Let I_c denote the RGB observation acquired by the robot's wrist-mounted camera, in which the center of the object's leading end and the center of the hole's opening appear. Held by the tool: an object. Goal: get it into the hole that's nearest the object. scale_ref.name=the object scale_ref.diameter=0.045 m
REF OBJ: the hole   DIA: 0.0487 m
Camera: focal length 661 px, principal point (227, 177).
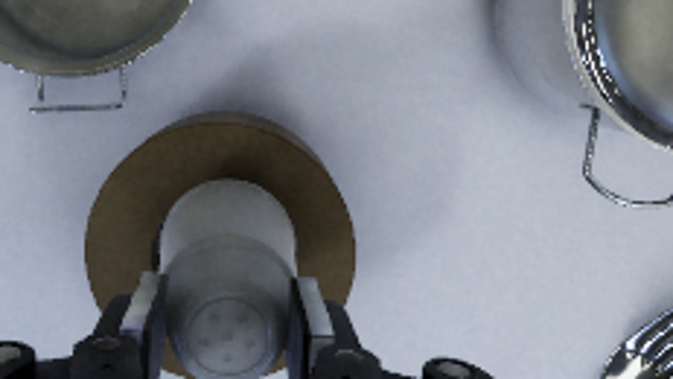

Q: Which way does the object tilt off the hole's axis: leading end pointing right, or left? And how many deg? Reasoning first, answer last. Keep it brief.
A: Leading end at (227, 243)
50 mm back along its center line: (228, 302)
If it were straight, that would be at (218, 298)
The difference has a component of 10.4 px right
At about 3.8 px/mm, that's 10.4 / 3.8 = 2.7 mm
Its back end leans asin(2.7 / 50) = 3° that way, so its leading end points left
=> left, 3°
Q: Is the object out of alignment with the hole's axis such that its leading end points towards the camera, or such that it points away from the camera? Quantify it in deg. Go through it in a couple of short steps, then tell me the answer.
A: If it were straight, the object would be seen about 17° from end-on
It's seen about 18° from end-on
Its back end leans 18 - 17 = 1° away from the camera, so its leading end points towards the camera
=> towards, 1°
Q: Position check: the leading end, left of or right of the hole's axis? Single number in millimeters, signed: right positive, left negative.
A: +2.0
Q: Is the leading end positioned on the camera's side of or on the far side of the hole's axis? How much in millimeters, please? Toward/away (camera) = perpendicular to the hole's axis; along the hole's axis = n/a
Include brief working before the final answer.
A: Leading end at (227, 243), hole at (218, 258)
Gap along the axis ≈ 9.5 mm
Pushed straight in, it lands at (228, 235)
Its miss has a component of 24.0 px towards the camera
Scale that way ≈ 2.72 px/mm
Offset = 24.0 / 2.72 = 8.8 mm
=> camera's side, 8.8 mm
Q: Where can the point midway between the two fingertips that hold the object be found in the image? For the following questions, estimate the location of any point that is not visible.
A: (227, 306)
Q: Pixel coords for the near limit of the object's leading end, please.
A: (239, 179)
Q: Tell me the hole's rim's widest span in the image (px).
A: 137 px
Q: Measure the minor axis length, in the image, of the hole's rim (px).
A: 131 px
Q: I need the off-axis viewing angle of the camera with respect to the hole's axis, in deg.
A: 18°
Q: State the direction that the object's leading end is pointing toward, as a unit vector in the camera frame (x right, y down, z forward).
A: [0.00, -0.22, 0.98]
